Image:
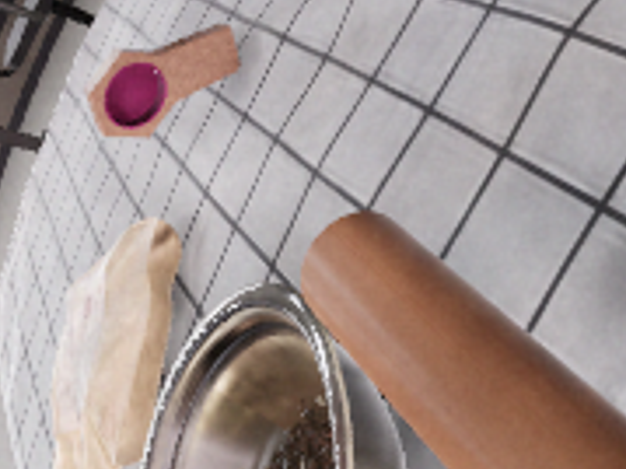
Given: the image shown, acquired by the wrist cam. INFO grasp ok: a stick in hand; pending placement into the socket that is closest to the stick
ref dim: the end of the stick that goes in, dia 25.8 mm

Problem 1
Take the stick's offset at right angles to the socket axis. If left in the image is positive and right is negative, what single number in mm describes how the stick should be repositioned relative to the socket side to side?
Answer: -4.2 mm
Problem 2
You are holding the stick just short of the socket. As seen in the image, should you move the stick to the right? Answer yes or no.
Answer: Yes
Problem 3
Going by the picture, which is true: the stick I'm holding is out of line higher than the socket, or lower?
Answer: higher
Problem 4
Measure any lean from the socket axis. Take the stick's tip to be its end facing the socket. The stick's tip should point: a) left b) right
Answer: a
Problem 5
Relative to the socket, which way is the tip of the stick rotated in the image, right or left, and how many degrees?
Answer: Right, 3.9 degrees
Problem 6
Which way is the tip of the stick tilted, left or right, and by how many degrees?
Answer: Right, 3.9 degrees
